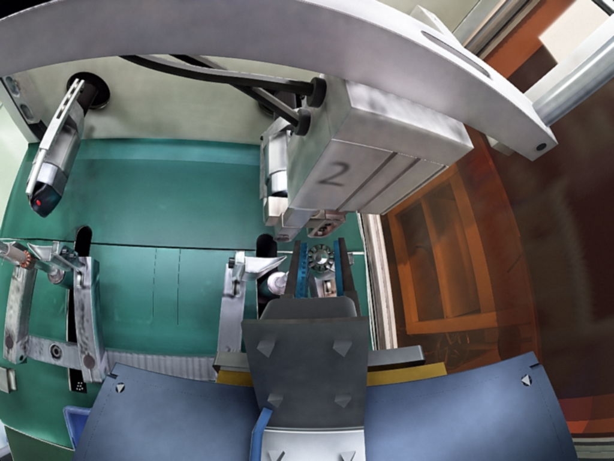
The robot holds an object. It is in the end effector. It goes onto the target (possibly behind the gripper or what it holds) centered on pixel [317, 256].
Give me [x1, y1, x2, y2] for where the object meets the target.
[280, 220, 380, 320]
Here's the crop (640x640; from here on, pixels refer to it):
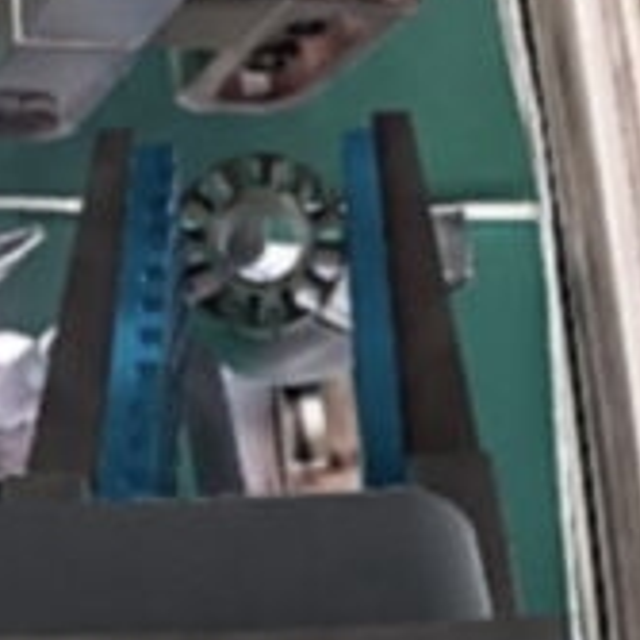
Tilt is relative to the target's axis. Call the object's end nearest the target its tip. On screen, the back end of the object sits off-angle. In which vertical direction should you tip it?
Up
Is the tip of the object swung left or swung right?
It's swung right.
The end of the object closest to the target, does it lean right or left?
It leans right.
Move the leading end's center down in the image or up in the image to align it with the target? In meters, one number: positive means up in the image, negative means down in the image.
0.0038
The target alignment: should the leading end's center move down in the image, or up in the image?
Up
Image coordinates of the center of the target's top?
[241, 231]
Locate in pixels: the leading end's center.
[263, 255]
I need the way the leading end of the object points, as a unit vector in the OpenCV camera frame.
[0.08, 0.25, 0.96]
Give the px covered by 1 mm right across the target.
8.7
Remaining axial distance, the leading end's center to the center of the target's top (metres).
0.0050 m
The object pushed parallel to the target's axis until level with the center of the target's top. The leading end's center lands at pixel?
[246, 266]
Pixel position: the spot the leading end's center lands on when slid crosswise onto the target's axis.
[258, 219]
